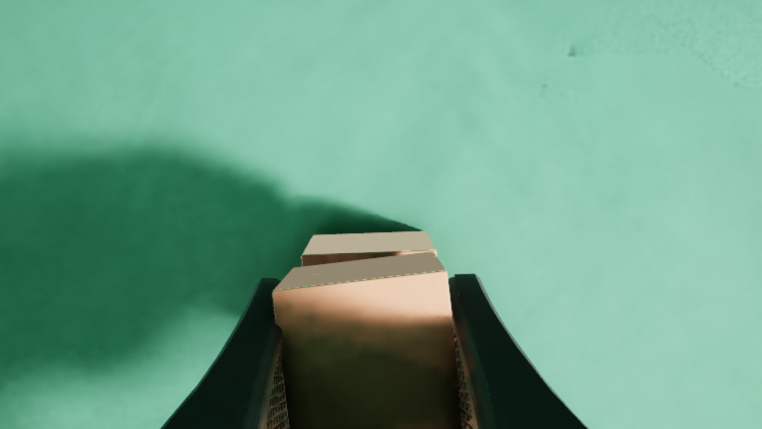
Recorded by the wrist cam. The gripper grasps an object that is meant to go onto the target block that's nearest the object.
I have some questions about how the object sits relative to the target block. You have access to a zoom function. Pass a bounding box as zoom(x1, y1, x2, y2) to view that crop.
zoom(220, 149, 500, 429)
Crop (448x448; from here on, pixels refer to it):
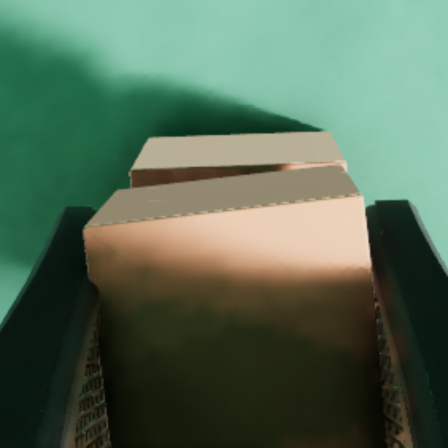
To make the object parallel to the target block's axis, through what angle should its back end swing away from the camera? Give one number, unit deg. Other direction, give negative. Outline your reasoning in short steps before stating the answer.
If it were straight, the object would be seen about 16° from end-on
It's seen about 13° from end-on
Its back end leans 16 - 13 = 3° nearer to the camera, so its leading end points further from the camera
So: 3
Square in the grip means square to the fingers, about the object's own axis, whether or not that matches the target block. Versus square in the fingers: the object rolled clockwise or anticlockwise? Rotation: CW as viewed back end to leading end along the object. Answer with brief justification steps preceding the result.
Across its leading end, its midline runs from (128, 297) to (354, 271)
Square in the fingers, that would run from (127, 287) to (355, 282)
So it's rolled about 5° anticlockwise
So: Anticlockwise
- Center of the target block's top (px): (242, 267)
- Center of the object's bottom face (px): (241, 284)
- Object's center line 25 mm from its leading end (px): (239, 333)
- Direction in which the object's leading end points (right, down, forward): [0.00, -0.06, 1.00]
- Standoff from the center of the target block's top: 8.5 mm
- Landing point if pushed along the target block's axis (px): (241, 267)
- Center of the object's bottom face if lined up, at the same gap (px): (241, 284)
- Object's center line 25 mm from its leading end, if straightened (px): (240, 347)
